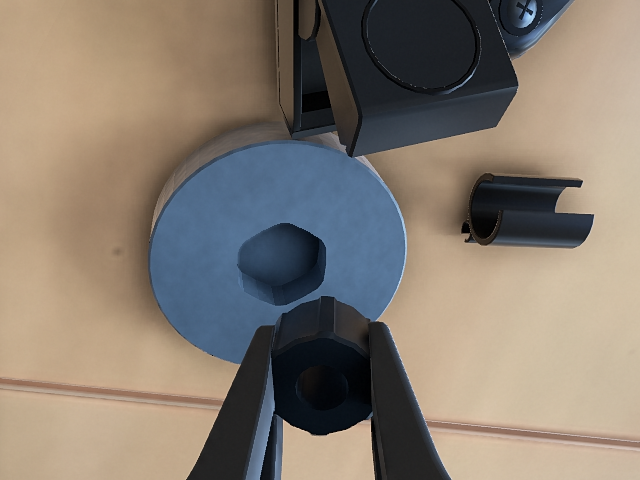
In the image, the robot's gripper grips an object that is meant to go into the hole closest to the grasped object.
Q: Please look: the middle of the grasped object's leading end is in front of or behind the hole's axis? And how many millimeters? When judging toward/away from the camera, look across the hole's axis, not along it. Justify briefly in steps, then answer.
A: Leading end at (324, 342), hole at (282, 265)
Gap along the axis ≈ 30.9 mm
Pushed straight in, it lands at (301, 265)
Its miss has a component of 5.0 px away from the viewer
Scale that way ≈ 3.52 px/mm
Offset = 5.0 / 3.52 = 1.4 mm
So: Behind, 1.4 mm

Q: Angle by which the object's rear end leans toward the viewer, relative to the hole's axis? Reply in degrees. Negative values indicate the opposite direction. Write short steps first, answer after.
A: Leading end at (324, 342)
10 mm back along its center line: (323, 370)
If it were straight, that would be at (334, 375)
The difference has a component of 6.9 px toward the viewer
At about 4.13 px/mm, that's 6.9 / 4.13 = 1.7 mm
Its rear end leans asin(1.7 / 10) = 10° that way, so its leading end points away from the viewer
So: +10

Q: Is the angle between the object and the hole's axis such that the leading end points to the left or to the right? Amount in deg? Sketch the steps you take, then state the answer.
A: Leading end at (324, 342)
10 mm back along its center line: (323, 370)
If it were straight, that would be at (334, 375)
The difference has a component of 9.6 px to the left
At about 5.4 px/mm, that's 9.6 / 5.4 = 1.8 mm
Its rear end leans asin(1.8 / 10) = 10° that way, so its leading end points to the right
So: Right, 10 degrees

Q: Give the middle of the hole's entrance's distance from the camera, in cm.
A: 14.8 cm

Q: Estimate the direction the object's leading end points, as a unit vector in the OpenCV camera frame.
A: [0.03, -0.35, 0.94]

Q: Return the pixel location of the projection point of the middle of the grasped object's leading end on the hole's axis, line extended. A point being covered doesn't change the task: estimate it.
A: (301, 343)
